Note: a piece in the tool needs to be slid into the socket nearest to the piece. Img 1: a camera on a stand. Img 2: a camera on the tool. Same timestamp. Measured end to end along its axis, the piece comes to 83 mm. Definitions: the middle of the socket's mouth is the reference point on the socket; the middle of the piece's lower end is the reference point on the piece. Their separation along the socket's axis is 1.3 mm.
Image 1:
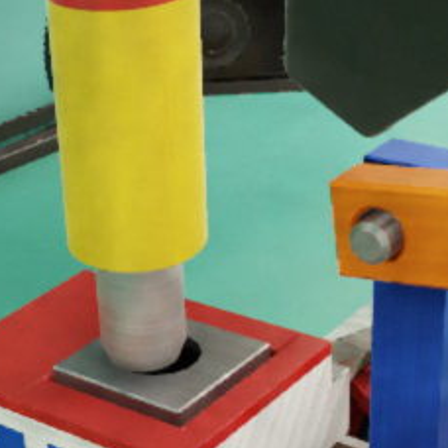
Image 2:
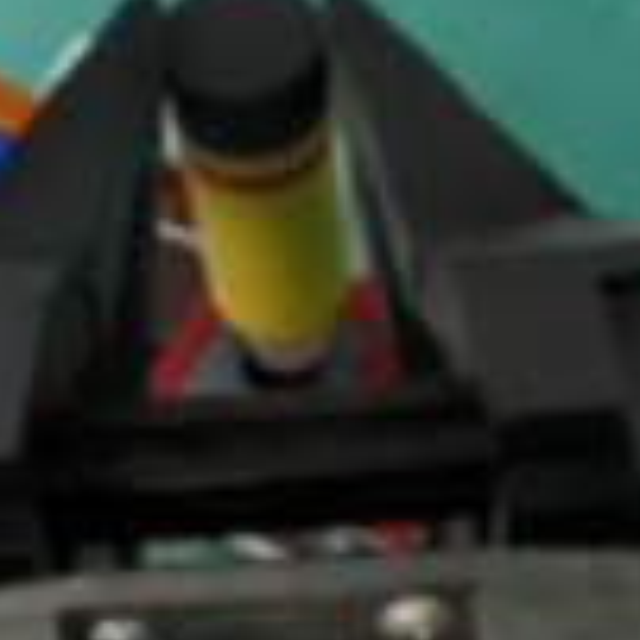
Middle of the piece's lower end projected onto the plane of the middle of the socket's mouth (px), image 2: [290, 347]
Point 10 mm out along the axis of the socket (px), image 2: [276, 335]
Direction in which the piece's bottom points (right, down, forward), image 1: [0.09, 0.87, 0.48]
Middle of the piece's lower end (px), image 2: [289, 344]
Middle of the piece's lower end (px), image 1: [144, 353]
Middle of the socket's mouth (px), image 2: [281, 360]
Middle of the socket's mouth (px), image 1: [156, 352]

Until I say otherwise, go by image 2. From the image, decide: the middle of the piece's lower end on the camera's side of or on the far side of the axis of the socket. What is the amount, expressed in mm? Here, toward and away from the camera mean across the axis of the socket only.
Far side, 2.3 mm
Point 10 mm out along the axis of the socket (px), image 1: [153, 299]
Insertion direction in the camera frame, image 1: [0.09, 0.89, 0.44]
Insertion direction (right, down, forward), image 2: [0.04, 0.63, 0.77]
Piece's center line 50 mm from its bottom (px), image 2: [262, 179]

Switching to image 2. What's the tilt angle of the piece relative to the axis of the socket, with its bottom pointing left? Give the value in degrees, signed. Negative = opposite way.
0

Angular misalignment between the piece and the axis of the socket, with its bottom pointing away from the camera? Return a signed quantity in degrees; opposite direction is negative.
-3
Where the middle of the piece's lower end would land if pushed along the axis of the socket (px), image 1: [144, 360]
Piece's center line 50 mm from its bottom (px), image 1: [126, 65]
